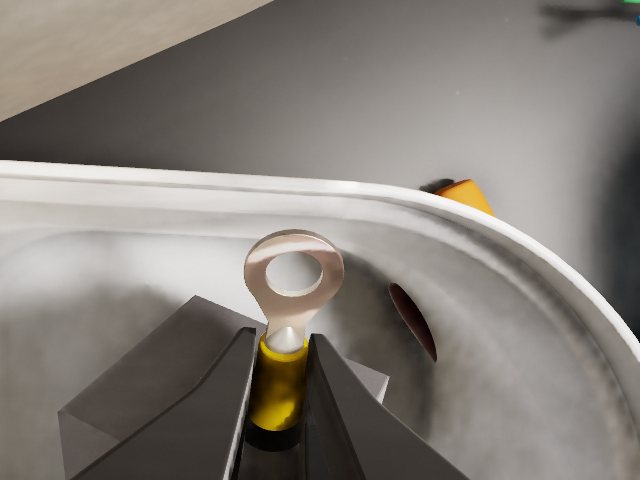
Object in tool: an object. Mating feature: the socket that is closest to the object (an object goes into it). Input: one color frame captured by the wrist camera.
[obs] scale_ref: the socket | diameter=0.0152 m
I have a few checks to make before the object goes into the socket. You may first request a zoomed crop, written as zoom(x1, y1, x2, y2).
zoom(90, 160, 410, 480)
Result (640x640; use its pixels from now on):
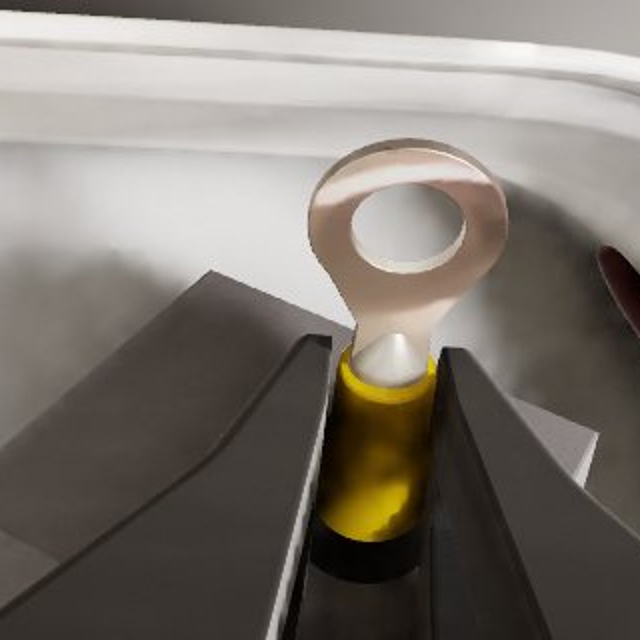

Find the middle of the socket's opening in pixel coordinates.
[364, 526]

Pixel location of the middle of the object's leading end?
[369, 493]

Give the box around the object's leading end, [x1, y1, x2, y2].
[309, 446, 428, 544]

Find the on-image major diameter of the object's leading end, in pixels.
119 px

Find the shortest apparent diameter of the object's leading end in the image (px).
96 px

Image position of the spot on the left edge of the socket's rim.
[295, 516]

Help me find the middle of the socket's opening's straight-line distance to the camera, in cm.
13.5 cm

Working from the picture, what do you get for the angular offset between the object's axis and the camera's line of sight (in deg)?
38.3°

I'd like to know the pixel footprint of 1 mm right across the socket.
9.2

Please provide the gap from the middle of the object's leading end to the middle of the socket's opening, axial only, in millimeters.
7.8 mm

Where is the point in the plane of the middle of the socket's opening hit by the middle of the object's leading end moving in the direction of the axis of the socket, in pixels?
[361, 544]

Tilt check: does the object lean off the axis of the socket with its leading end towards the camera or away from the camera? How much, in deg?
away, 4.7°

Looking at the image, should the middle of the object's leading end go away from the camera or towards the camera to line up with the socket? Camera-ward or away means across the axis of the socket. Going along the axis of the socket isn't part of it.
away

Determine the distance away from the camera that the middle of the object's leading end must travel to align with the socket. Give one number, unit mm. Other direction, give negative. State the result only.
2.6

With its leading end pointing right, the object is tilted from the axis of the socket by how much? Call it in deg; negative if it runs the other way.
0.3

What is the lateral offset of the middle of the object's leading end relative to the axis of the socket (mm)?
2.6 mm
